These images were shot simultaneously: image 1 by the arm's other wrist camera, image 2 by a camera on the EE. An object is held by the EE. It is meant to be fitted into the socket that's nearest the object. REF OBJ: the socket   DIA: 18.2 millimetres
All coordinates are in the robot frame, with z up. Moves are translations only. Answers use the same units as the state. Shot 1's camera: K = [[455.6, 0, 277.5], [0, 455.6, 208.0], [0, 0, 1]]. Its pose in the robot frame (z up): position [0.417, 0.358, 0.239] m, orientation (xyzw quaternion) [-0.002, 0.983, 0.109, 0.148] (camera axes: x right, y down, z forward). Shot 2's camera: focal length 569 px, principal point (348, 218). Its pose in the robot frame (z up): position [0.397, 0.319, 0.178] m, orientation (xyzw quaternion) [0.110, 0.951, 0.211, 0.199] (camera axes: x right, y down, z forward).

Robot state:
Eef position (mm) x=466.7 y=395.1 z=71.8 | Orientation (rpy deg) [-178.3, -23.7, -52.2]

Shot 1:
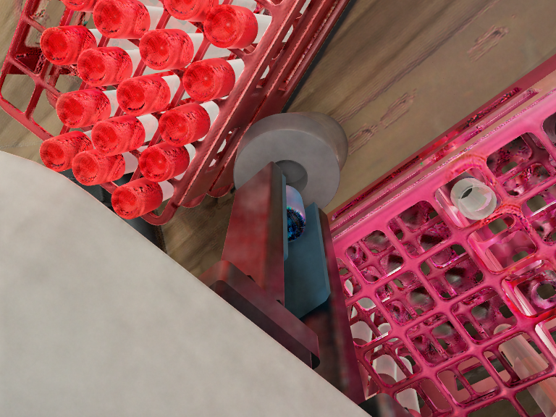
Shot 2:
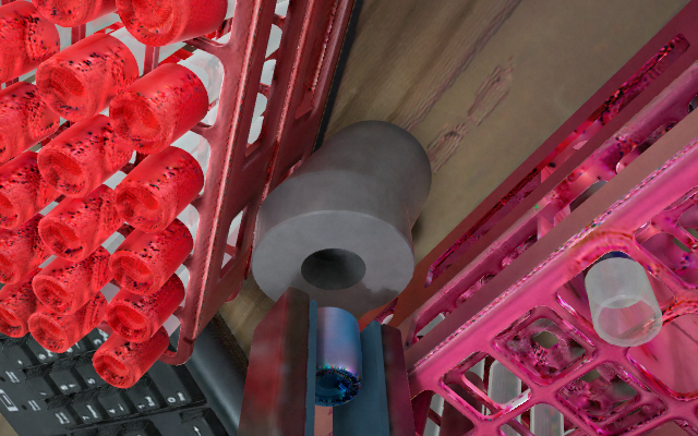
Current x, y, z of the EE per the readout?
x=466.7 y=395.1 z=71.8
